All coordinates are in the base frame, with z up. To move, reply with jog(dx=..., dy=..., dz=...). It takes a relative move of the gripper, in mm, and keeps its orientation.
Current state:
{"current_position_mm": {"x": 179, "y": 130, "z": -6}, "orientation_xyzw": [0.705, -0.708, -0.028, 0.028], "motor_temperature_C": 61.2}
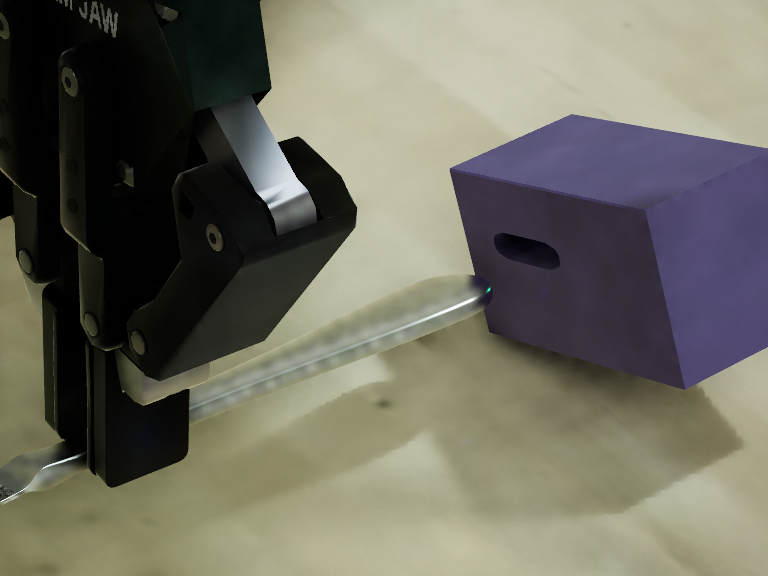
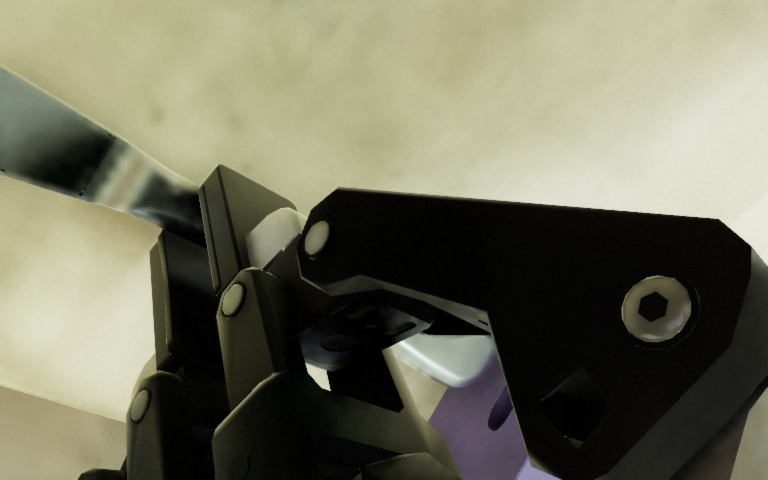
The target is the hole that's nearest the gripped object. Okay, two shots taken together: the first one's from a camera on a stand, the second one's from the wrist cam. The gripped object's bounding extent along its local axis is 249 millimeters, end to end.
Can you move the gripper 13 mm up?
jog(dx=0, dy=0, dz=13)
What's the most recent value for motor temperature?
61.2 C
